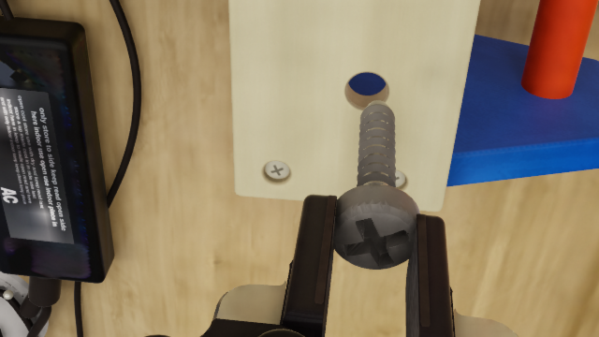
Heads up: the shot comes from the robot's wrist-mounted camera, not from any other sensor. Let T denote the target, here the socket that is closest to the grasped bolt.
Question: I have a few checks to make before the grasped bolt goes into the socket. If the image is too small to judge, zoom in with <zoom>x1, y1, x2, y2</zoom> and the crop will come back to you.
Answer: <zoom>290, 0, 540, 250</zoom>
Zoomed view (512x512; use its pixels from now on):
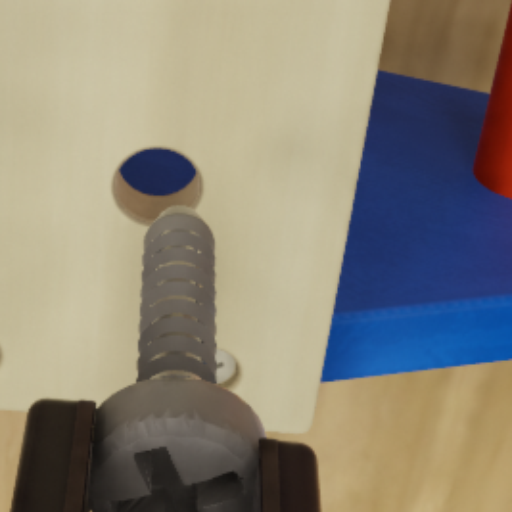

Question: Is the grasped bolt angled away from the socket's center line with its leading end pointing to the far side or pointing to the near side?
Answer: Near side

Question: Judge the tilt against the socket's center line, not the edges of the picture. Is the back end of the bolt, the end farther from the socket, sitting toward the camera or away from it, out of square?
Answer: Away from it

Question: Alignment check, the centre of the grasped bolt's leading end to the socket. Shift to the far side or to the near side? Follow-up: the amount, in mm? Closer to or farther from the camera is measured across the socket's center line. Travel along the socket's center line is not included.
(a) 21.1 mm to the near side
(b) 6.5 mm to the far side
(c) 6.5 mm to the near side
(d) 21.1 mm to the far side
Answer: b

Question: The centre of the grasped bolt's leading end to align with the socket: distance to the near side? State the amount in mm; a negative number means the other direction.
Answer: -6.5

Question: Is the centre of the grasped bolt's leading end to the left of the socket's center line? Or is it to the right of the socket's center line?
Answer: Right

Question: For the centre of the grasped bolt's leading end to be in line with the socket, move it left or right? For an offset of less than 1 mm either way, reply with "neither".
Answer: Left

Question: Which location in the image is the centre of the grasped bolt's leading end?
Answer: (179, 223)

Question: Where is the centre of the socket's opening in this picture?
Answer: (157, 187)

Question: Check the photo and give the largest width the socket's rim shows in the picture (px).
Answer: 85 px

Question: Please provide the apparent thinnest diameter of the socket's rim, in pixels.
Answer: 74 px

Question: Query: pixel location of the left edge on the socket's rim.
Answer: (114, 187)

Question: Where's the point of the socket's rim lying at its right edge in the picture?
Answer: (200, 188)

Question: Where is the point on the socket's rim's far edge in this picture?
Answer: (156, 224)

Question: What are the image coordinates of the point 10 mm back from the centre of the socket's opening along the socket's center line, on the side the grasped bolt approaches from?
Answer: (155, 223)

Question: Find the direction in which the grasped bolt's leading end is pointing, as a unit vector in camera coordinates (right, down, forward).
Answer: [0.09, -0.64, 0.77]

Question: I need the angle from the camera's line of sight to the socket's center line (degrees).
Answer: 29.3°

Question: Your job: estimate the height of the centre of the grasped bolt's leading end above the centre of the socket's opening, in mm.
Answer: 20.9 mm

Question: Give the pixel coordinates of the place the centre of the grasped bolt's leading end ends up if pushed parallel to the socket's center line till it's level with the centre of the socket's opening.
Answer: (180, 147)
